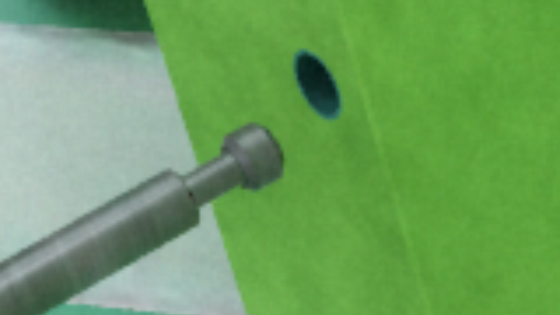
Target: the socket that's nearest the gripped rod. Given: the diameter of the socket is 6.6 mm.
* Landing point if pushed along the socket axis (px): [331, 115]
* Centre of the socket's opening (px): [316, 84]
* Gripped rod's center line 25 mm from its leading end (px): [44, 275]
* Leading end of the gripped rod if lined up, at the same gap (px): [257, 114]
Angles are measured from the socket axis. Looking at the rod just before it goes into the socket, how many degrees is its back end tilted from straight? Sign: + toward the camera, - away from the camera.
-6°
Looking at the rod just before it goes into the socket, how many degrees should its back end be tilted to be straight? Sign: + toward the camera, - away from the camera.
+6°
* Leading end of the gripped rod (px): [271, 146]
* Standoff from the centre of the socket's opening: 7 mm
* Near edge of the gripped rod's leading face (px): [281, 142]
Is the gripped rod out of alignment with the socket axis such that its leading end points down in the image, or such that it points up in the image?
Up
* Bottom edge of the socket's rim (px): [333, 115]
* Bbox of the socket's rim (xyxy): [296, 53, 338, 116]
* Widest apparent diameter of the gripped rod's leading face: 64 px
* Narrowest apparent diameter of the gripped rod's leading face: 21 px
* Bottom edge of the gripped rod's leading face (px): [287, 174]
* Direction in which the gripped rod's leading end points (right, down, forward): [0.86, -0.43, 0.27]
